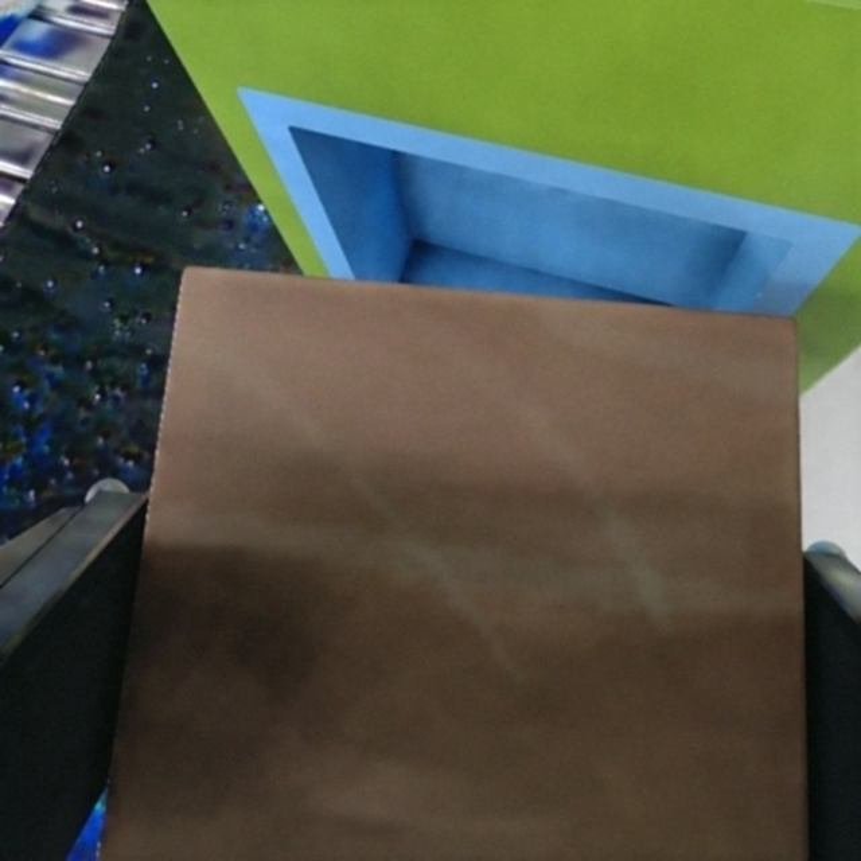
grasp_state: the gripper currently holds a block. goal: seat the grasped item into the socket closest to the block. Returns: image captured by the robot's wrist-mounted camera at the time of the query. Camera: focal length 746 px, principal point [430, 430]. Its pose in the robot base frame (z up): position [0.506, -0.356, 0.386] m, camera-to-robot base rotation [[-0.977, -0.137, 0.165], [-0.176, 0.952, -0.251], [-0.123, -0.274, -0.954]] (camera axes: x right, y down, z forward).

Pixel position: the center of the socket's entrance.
[521, 300]
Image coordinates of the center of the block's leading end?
[466, 374]
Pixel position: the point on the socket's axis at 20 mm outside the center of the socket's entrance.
[480, 422]
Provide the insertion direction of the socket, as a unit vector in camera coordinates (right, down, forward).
[0.32, -0.92, 0.22]
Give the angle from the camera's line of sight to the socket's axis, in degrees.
66°
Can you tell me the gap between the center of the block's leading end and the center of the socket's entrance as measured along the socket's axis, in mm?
18 mm
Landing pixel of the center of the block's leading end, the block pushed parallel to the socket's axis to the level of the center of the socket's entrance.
[508, 256]
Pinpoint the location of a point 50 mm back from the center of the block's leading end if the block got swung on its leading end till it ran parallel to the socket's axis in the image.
[330, 769]
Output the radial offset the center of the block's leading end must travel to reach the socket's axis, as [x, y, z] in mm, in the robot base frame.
[-1.8, 0.3, -12.6]
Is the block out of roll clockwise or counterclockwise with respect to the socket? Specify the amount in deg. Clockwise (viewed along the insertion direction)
Clockwise, 9°
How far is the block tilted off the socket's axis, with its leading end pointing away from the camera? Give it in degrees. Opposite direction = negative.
-2
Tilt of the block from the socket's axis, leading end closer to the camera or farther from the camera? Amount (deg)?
Closer, 2°
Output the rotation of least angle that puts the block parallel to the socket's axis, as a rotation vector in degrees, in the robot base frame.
[4, -1, -14]
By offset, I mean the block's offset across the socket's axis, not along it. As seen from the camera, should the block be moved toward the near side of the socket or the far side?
far
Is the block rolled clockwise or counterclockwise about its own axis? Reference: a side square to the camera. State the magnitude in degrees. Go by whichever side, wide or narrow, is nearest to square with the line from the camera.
Clockwise, 4°
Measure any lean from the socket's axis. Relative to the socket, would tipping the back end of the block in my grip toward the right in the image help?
No
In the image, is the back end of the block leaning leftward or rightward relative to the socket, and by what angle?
Rightward, 15°
